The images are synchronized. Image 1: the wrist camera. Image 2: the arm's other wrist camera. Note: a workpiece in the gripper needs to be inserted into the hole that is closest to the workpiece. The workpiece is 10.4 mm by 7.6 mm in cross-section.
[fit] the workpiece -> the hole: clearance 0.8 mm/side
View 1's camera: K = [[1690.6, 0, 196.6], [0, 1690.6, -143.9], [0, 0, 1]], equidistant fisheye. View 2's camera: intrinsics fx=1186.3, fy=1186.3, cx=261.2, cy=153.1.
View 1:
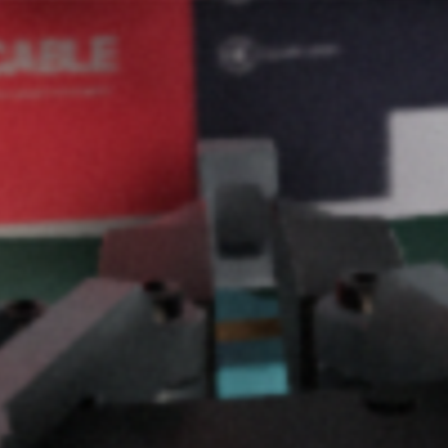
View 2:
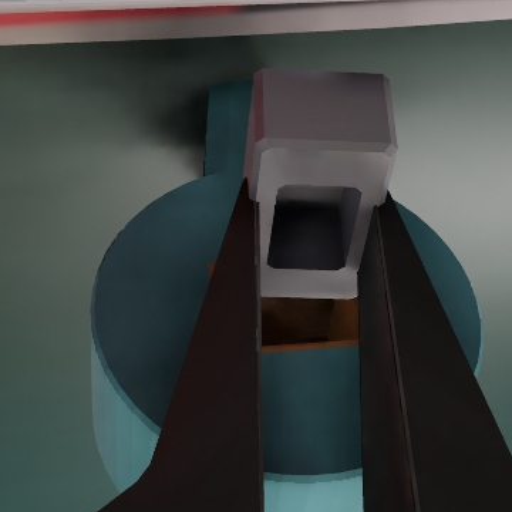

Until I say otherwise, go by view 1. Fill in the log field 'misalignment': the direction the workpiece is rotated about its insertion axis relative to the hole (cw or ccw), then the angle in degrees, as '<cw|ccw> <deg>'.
cw 7
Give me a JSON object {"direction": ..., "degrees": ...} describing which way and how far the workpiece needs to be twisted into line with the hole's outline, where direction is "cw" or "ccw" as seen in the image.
{"direction": "ccw", "degrees": 7}
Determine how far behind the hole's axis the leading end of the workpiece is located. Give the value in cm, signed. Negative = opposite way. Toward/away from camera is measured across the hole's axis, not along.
-0.19
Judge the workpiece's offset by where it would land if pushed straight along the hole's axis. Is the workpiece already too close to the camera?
Yes
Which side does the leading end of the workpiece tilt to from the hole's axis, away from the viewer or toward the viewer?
Away
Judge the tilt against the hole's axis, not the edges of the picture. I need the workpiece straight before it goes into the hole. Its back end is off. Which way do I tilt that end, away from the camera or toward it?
Away from the camera.
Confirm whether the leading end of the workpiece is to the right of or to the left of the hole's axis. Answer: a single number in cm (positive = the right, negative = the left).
-0.01
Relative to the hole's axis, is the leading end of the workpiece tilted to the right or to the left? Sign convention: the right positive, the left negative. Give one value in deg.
0
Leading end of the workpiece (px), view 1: x=239, y=280
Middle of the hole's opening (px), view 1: x=241, y=329
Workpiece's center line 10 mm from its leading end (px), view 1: x=237, y=212
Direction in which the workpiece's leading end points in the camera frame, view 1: [0.03, 1.00, 0.07]
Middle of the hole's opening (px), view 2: x=289, y=303
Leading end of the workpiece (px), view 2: x=297, y=264
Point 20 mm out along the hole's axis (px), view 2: x=315, y=146
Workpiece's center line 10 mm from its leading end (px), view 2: x=310, y=190
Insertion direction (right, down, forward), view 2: [-0.09, 0.71, 0.69]
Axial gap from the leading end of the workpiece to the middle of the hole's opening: 0.77 cm
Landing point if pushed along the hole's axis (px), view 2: x=288, y=319
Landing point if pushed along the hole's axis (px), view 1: x=241, y=333
